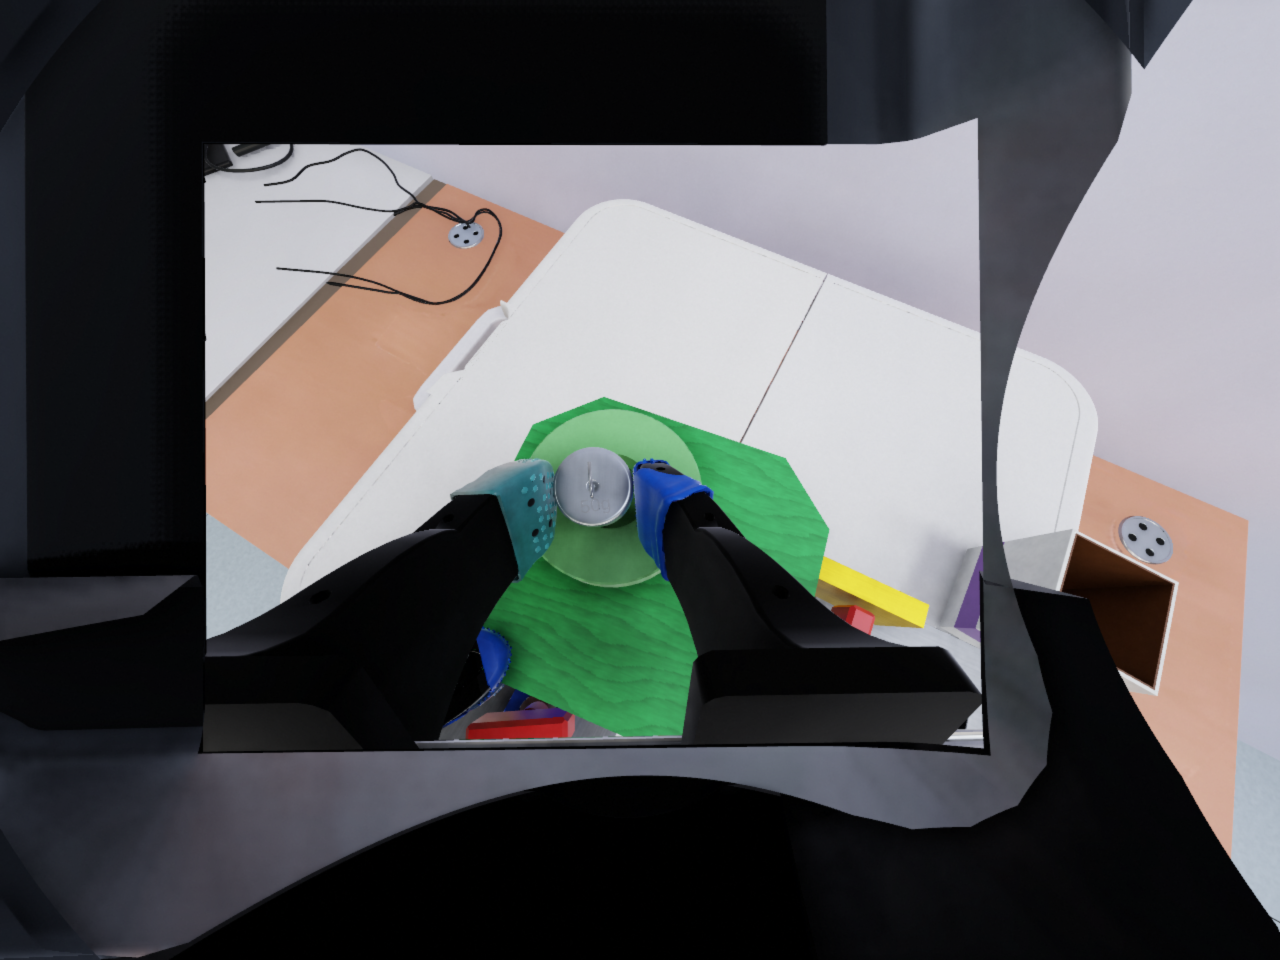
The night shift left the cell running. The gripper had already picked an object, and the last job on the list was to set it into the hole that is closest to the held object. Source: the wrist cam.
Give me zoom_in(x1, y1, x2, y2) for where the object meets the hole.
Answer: zoom_in(510, 430, 680, 600)
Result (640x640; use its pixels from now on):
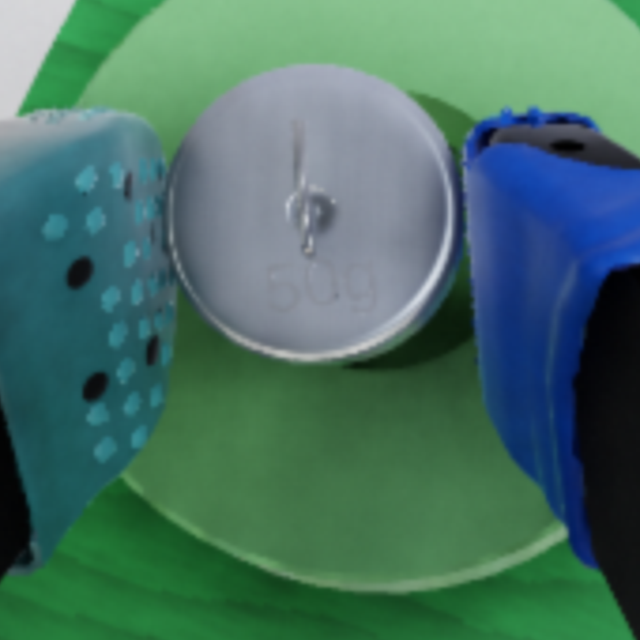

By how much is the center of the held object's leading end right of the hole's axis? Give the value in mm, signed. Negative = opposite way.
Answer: -4.6

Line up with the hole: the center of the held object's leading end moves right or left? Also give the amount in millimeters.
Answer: 4.6 mm right

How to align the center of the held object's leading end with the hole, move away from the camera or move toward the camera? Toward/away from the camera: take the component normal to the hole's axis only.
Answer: away

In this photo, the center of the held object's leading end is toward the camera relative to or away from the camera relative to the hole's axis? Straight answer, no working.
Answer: toward

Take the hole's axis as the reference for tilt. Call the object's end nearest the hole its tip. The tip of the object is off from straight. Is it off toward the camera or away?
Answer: away
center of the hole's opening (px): [379, 225]
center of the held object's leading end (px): [329, 228]
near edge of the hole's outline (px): [424, 362]
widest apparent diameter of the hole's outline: 296 px
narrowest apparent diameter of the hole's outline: 279 px
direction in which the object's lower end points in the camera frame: [-0.01, 0.12, 0.99]
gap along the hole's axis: 10.3 mm
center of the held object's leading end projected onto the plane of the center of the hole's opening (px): [341, 259]
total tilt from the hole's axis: 11.8 deg
